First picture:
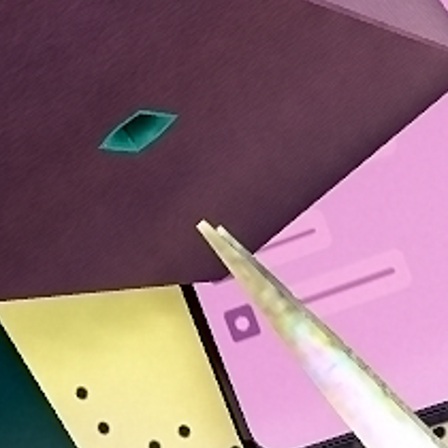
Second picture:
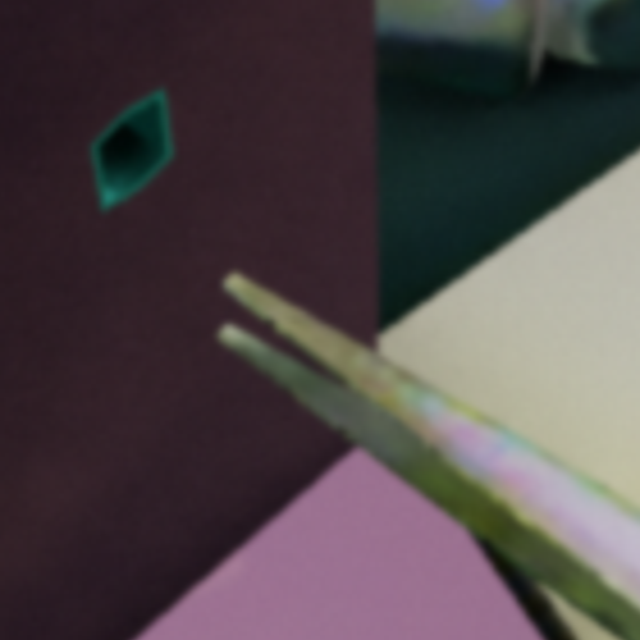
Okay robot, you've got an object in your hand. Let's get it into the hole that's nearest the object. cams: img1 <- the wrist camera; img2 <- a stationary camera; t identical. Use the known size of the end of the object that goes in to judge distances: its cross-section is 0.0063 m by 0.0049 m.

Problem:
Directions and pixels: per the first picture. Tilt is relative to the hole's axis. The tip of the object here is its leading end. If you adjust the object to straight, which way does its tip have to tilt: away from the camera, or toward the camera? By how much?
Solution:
Toward the camera, 1.6 degrees
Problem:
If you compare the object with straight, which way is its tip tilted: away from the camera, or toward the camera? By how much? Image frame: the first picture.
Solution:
Away from the camera, 1.6 degrees
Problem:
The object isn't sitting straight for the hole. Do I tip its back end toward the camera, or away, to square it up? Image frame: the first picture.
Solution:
Away
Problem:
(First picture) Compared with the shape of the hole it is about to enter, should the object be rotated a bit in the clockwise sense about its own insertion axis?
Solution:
No
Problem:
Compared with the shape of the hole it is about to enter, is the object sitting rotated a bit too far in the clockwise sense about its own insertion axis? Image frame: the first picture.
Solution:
Yes
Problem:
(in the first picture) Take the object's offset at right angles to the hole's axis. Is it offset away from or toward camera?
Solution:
Away
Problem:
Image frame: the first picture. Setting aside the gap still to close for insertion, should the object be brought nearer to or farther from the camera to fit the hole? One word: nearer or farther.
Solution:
nearer
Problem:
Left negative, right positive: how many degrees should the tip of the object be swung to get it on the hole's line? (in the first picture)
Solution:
4.9°
